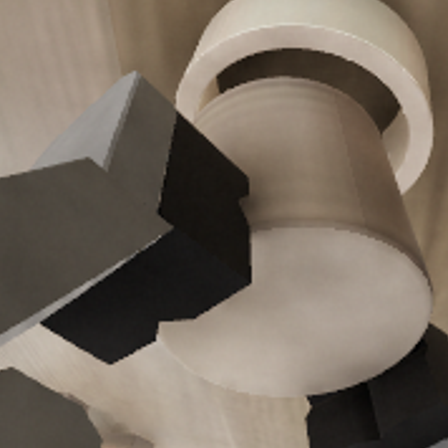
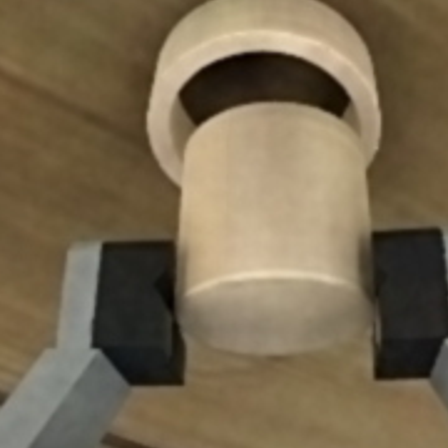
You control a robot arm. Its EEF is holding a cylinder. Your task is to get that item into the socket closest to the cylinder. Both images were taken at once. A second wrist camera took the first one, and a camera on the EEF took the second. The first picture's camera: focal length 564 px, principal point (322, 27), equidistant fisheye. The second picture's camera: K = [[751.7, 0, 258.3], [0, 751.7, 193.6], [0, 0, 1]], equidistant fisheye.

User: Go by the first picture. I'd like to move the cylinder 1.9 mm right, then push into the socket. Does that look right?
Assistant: Not yet. Tilt the cylinder's rear end 8.8° left and 9.8° away from the camera, pivoting on its leading end. Then make that move, and guide it straight in.
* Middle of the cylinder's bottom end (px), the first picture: (282, 166)
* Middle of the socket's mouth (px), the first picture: (300, 139)
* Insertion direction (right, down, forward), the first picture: [0.08, -0.50, 0.86]
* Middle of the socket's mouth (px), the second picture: (263, 132)
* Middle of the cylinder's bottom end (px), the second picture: (274, 156)
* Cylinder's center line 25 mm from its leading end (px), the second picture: (275, 296)
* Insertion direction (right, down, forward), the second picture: [0.02, -0.69, 0.72]
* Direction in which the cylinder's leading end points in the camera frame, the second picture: [0.00, -0.84, 0.54]
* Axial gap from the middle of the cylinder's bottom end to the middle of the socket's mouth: 7.2 mm
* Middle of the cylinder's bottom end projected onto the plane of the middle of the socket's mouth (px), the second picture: (274, 129)
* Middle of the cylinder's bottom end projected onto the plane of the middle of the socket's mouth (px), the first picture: (288, 133)
